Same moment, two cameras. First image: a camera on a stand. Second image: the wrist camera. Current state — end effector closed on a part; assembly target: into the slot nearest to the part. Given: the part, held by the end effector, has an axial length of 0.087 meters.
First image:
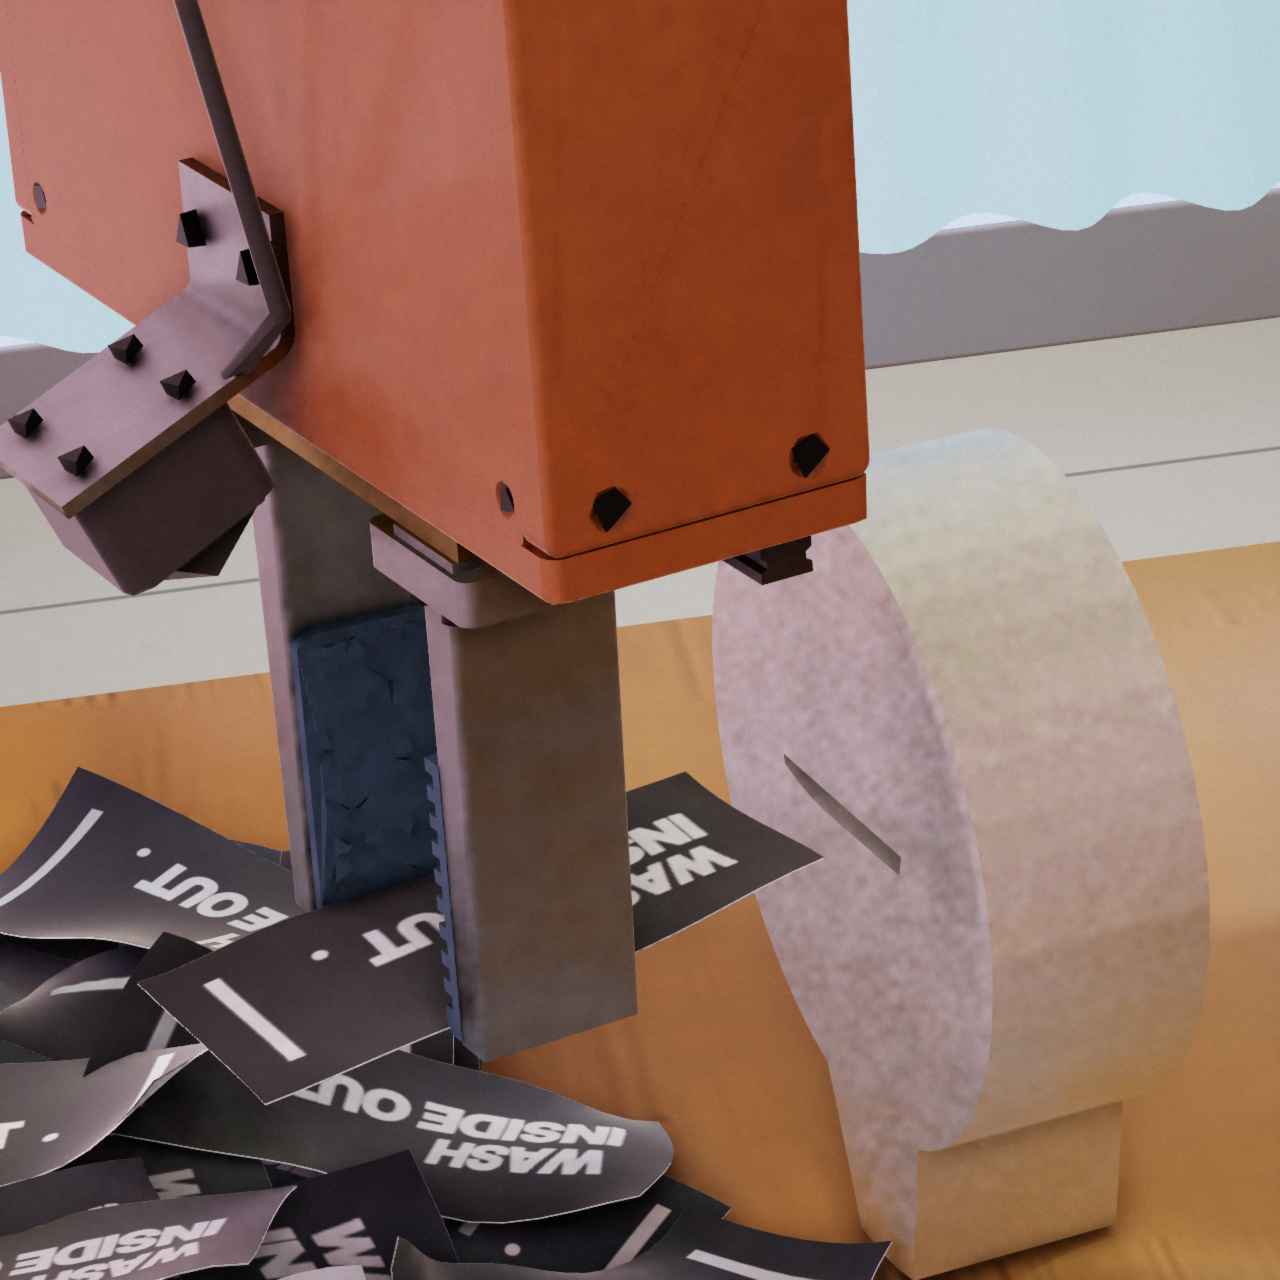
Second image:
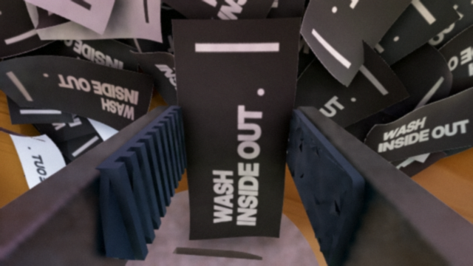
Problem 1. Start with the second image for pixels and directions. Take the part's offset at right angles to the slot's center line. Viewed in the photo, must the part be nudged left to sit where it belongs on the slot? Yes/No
Yes
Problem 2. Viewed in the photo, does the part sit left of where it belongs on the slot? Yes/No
No
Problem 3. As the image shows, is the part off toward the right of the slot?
Yes
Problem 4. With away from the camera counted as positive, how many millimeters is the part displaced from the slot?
0.9 mm
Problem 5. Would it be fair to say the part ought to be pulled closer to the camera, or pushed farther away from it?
pulled
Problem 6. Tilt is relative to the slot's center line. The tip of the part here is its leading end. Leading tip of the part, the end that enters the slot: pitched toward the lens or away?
Toward the lens
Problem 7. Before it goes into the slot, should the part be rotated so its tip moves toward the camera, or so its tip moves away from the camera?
It should be rotated so its tip moves away from the camera.
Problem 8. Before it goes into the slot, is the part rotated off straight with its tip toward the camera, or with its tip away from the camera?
It's rotated with its tip toward the camera.
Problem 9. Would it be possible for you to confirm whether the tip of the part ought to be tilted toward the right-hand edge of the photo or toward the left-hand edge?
It ought to be tilted toward the left-hand edge.
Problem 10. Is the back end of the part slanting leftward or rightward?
It slants leftward.
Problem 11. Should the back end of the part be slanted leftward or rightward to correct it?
It should be slanted rightward.
